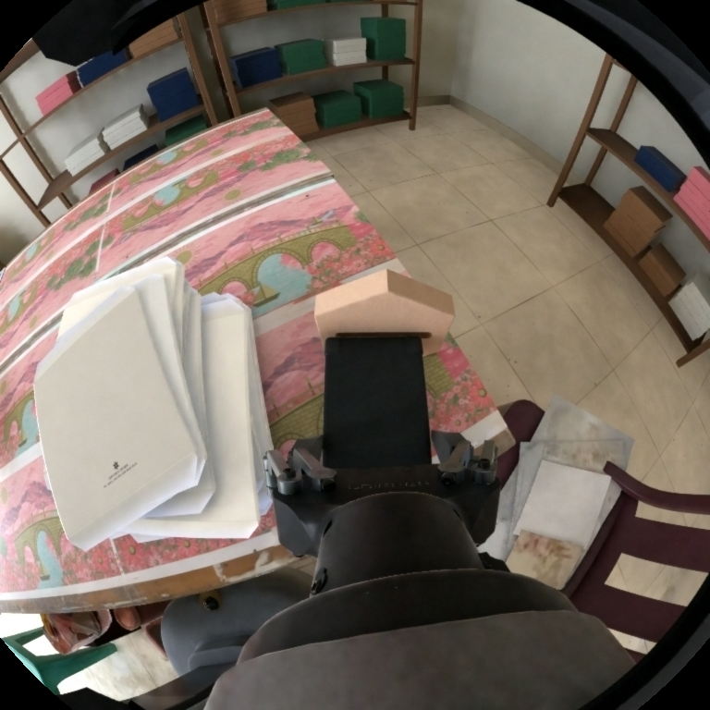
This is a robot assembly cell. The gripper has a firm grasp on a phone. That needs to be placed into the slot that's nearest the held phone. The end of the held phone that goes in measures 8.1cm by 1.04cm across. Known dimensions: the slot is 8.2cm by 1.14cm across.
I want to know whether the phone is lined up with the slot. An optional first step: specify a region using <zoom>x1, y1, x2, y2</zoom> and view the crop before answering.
<zoom>280, 310, 480, 510</zoom>
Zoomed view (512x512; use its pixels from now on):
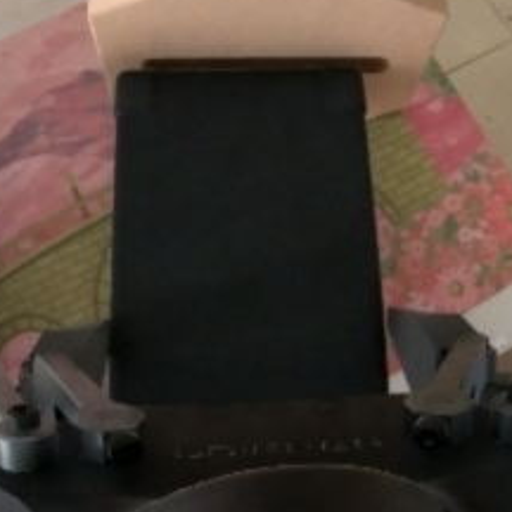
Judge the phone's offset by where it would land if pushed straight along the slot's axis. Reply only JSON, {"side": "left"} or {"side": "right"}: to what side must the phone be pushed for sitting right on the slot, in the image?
{"side": "right"}
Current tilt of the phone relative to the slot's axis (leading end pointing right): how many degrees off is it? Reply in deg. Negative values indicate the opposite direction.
-1
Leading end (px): (238, 69)
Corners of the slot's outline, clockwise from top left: (139, 58), (392, 57), (386, 73), (142, 74)
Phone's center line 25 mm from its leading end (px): (241, 139)
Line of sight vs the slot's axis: 62°
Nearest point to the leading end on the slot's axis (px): (266, 70)
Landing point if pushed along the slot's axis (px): (238, 65)
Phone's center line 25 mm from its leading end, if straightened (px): (240, 140)
